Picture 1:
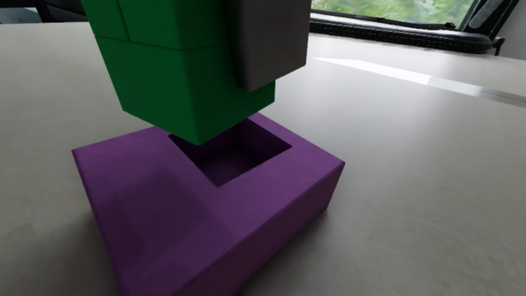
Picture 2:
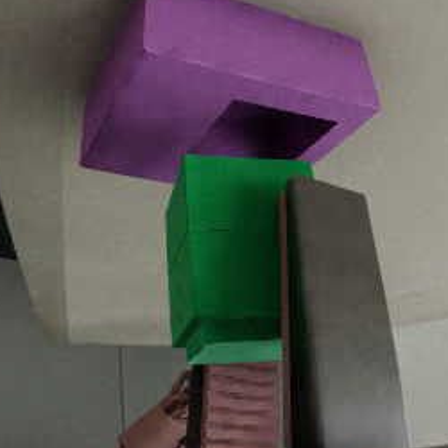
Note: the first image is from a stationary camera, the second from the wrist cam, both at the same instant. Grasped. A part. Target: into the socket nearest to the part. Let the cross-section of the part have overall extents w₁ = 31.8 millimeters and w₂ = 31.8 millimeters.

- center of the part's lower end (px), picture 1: (203, 105)
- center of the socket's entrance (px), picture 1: (230, 141)
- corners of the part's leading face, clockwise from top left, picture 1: (121, 110), (205, 83), (275, 101), (198, 146)
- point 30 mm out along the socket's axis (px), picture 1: (229, 56)
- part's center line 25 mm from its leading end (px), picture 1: (187, 6)
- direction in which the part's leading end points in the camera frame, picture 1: [-0.02, 0.83, 0.56]
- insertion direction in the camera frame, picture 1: [-0.08, 0.80, 0.59]
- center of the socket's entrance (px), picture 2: (258, 142)
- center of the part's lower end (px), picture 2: (233, 190)
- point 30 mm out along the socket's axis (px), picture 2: (271, 240)
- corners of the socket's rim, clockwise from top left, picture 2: (233, 98), (339, 122), (277, 174), (182, 159)
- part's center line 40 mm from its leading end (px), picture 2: (252, 339)
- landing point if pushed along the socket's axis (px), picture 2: (228, 136)
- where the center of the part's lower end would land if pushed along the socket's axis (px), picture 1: (207, 150)
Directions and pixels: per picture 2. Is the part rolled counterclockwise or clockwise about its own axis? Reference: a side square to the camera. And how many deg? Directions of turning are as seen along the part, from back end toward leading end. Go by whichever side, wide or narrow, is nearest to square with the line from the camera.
clockwise, 17°
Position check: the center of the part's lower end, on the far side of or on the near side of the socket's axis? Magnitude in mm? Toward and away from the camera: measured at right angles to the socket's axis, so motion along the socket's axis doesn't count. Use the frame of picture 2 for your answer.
near side, 5.2 mm
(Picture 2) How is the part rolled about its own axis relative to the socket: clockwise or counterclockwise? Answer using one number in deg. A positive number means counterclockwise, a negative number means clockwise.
13
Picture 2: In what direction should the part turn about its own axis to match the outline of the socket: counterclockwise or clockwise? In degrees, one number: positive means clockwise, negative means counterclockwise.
13
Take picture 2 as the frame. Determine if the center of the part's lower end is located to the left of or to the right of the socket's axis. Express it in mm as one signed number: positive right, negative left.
-8.3
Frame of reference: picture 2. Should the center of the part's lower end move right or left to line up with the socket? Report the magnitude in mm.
right, 8.3 mm
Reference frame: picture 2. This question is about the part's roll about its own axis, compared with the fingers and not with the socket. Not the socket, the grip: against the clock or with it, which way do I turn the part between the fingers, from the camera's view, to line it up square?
with
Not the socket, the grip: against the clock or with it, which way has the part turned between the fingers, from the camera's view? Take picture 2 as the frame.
against
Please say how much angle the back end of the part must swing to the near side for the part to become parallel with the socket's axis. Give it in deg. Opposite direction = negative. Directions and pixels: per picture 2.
-4
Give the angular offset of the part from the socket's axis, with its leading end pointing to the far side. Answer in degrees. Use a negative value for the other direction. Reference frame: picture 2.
4
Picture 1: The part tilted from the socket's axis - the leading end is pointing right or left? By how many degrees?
right, 3°
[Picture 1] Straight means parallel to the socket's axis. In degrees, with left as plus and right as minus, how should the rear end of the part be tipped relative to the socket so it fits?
-3°
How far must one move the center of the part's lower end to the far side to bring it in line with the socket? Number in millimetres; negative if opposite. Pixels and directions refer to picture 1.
5.0
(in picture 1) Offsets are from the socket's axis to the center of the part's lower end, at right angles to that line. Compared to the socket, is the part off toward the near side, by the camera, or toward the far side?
Toward the near side, 5.0 mm.
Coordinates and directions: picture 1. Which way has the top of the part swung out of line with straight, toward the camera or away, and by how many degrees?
Away from the camera, 3°
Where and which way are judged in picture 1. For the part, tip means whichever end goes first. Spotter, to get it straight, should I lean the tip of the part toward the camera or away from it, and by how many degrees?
Away from the camera, 3°
